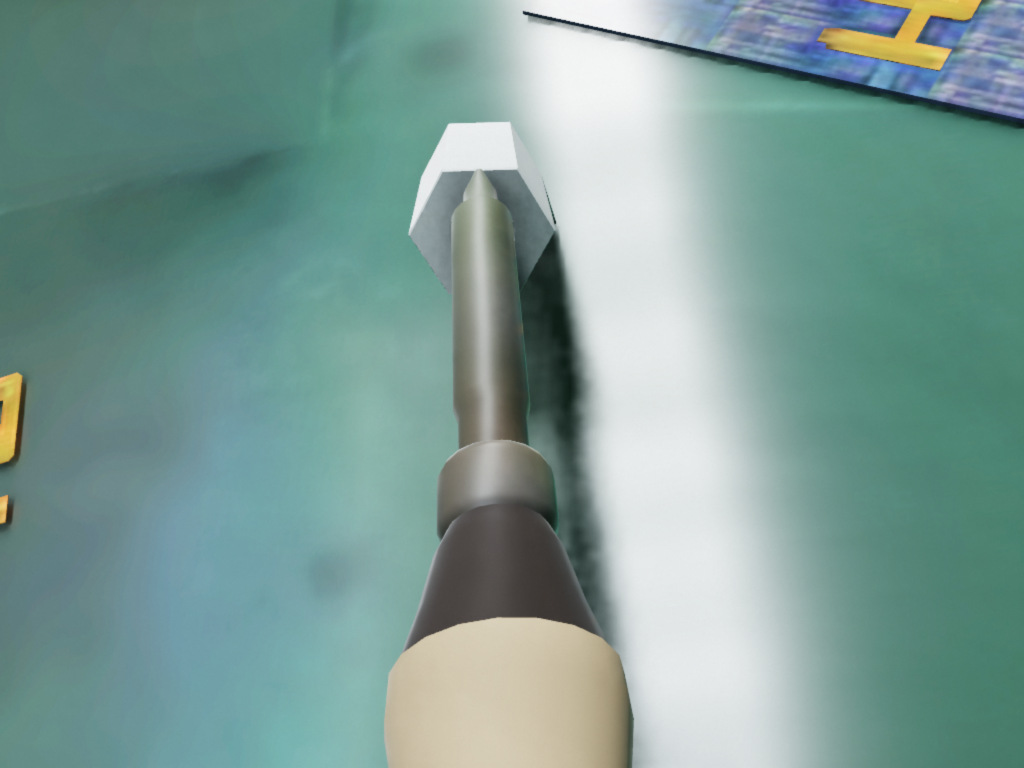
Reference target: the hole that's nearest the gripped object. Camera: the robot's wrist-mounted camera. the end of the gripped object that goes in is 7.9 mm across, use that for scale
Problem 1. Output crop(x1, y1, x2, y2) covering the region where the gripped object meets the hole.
crop(360, 0, 710, 350)
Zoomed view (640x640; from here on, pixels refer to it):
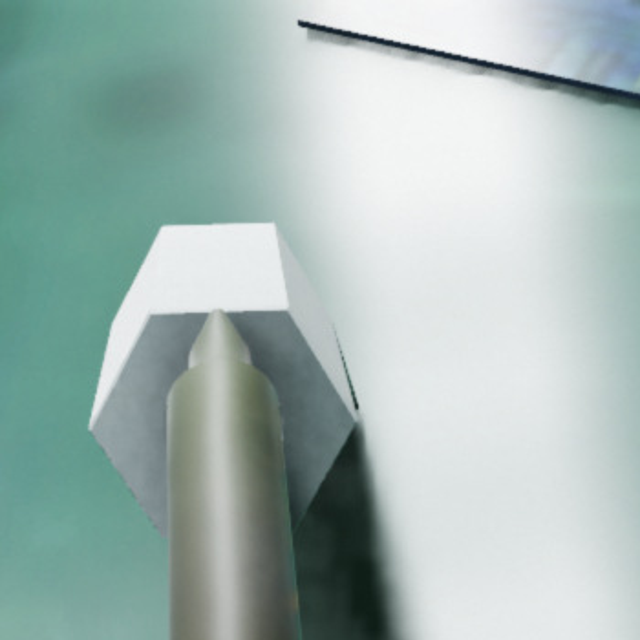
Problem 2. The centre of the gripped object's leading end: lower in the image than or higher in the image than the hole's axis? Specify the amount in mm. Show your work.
Leading end at (217, 315), hole at (223, 426)
Gap along the axis ≈ 0.9 mm
Pushed straight in, it lands at (217, 312)
Its miss has a component of 114.0 px up in the image
Scale that way ≈ 12.77 px/mm
Offset = 114.0 / 12.77 = 8.9 mm
Answer: Higher, 8.9 mm
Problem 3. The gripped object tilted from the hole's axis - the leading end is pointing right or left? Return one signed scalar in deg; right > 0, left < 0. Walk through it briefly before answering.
Leading end at (217, 315)
20 mm back along its center line: (226, 474)
If it were straight, that would be at (218, 381)
The difference has a component of 6.8 px right
At about 14.96 px/mm, that's 6.8 / 14.96 = 0.5 mm
Its tail end leans asin(0.5 / 20) = 1° that way, so its leading end points left
Answer: -1
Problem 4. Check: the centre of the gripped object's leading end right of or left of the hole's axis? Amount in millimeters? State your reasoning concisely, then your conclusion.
Leading end at (217, 315), hole at (223, 426)
Gap along the axis ≈ 0.9 mm
Pushed straight in, it lands at (217, 312)
Its miss has a component of 4.4 px left
Scale that way ≈ 12.96 px/mm
Offset = 4.4 / 12.96 = 0.3 mm
Answer: Left, 0.3 mm
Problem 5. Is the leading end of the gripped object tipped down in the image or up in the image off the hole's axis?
Up
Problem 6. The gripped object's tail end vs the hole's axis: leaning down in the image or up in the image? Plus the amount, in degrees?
Down, 20°
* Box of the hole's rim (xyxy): [163, 367, 283, 484]
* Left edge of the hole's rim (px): (162, 427)
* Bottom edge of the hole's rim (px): (224, 485)
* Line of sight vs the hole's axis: 16°
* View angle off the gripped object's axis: 32°
